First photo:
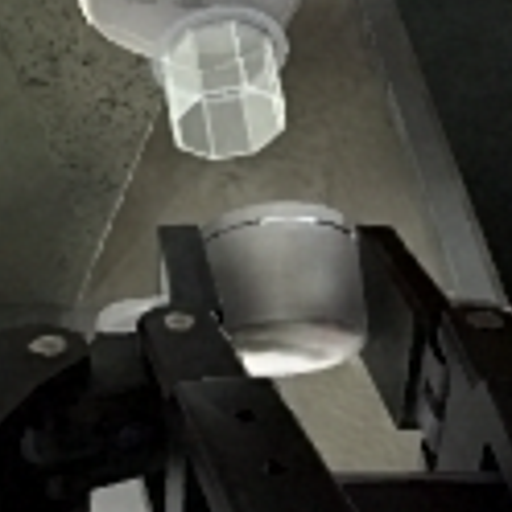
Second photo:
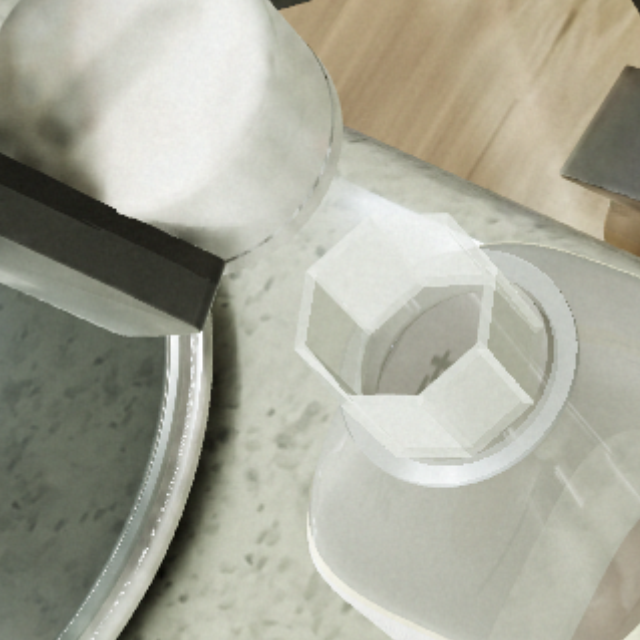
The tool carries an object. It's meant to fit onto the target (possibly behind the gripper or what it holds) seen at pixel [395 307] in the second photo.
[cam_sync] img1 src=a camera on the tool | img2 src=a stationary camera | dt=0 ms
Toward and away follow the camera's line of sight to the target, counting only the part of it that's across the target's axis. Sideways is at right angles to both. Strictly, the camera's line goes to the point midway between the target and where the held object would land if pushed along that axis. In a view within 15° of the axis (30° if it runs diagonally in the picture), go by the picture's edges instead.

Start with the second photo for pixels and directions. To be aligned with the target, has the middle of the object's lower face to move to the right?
yes

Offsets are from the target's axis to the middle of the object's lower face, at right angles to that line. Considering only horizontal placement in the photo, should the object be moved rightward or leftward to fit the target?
It should be moved rightward.

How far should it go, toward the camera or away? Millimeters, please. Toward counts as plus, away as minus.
+9.1 mm

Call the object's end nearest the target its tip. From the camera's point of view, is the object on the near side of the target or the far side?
The far side.

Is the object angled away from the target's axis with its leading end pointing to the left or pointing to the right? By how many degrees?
0 deg

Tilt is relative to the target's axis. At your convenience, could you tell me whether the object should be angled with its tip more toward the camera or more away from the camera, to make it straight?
Toward

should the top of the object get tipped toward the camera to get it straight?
no

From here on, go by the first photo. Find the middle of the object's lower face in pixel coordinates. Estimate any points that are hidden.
(272, 238)

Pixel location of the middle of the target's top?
(229, 124)

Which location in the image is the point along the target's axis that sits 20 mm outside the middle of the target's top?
(243, 197)

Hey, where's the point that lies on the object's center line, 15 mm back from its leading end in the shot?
(279, 313)

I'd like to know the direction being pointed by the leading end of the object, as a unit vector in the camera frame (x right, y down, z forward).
[-0.01, -0.90, 0.44]

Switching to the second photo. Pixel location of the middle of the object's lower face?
(203, 146)

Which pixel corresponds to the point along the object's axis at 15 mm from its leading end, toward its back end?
(155, 95)

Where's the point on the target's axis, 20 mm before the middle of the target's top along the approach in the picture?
(332, 238)

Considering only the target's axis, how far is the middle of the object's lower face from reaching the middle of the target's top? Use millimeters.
36.4 mm

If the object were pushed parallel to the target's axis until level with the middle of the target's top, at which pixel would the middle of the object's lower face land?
(330, 279)

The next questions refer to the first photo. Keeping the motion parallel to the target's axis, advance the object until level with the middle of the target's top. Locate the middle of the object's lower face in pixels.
(242, 95)
